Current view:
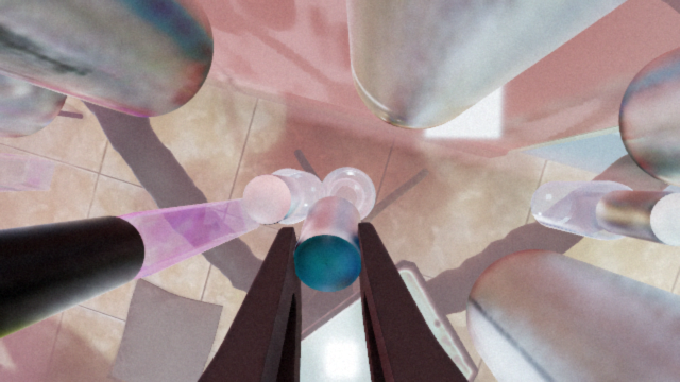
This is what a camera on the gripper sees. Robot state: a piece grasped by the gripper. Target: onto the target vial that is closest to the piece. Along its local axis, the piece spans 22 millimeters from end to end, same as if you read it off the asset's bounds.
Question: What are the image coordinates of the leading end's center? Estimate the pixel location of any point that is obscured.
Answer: [333, 221]
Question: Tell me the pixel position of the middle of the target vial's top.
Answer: [345, 197]
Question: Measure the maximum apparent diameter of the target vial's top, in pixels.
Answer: 35 px
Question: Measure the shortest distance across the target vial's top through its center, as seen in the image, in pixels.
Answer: 34 px
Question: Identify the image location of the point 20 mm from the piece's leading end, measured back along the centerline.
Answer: [327, 260]
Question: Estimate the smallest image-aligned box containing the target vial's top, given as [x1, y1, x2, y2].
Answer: [327, 180, 362, 215]
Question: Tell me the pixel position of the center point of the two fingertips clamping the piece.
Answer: [327, 237]
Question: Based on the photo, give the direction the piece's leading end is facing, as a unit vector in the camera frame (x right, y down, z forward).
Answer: [0.05, -0.37, 0.93]
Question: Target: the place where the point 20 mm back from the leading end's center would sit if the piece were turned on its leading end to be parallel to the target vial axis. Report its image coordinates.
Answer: [326, 232]
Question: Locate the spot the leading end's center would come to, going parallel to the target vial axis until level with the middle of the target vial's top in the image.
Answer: [337, 215]
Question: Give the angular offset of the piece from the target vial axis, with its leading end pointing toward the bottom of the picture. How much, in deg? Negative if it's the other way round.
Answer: -20
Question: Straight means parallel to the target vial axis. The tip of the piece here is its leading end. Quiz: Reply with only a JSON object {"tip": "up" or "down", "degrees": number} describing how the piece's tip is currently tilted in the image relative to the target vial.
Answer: {"tip": "up", "degrees": 20}
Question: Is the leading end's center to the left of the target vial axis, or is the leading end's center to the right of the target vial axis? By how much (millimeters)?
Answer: left, 3 mm
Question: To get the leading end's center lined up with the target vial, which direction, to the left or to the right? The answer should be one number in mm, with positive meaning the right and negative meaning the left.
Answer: 3
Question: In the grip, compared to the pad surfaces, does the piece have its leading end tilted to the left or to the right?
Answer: right
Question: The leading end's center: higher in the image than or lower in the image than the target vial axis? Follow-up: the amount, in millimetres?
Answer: lower, 6 mm
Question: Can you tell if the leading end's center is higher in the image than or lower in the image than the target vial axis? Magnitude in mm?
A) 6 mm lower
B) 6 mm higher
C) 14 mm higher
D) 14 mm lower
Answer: A
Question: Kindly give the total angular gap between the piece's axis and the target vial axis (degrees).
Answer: 20 degrees
